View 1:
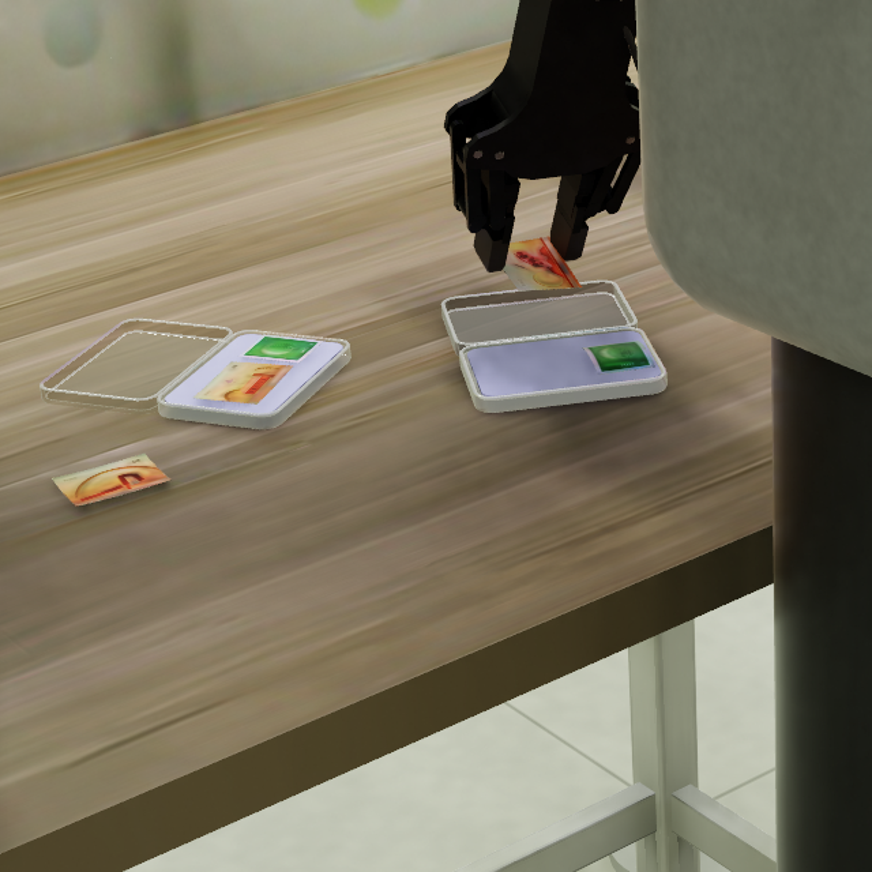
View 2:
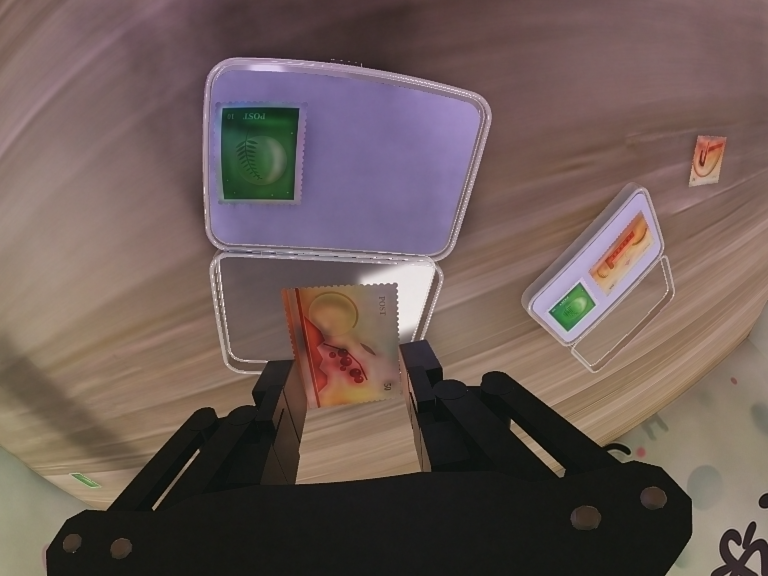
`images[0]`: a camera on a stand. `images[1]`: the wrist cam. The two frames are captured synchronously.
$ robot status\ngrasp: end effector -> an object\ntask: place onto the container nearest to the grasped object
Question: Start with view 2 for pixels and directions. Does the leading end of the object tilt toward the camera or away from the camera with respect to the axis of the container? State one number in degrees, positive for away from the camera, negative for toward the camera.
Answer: +13.1

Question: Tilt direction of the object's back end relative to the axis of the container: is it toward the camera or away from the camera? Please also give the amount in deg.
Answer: Toward, 13.1 deg

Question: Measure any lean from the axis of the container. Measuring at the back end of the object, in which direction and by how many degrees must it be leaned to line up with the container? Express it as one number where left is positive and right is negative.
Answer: -5.0°

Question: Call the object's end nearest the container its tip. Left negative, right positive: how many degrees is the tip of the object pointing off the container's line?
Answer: 5.0°

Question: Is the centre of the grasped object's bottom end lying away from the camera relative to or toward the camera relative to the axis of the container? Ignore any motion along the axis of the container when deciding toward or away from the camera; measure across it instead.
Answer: Away
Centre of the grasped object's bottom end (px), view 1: (533, 266)
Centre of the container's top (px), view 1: (549, 337)
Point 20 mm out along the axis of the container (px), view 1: (547, 294)
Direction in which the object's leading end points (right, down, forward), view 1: [-0.09, 0.81, 0.58]
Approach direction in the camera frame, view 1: [0.07, 0.90, 0.43]
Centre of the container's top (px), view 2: (332, 255)
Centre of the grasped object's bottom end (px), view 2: (346, 349)
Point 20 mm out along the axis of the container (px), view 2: (337, 292)
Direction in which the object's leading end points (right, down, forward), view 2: [-0.09, -0.40, 0.91]
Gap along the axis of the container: 28.3 mm
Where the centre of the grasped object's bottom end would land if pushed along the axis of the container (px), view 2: (337, 290)
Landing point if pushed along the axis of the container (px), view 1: (536, 326)
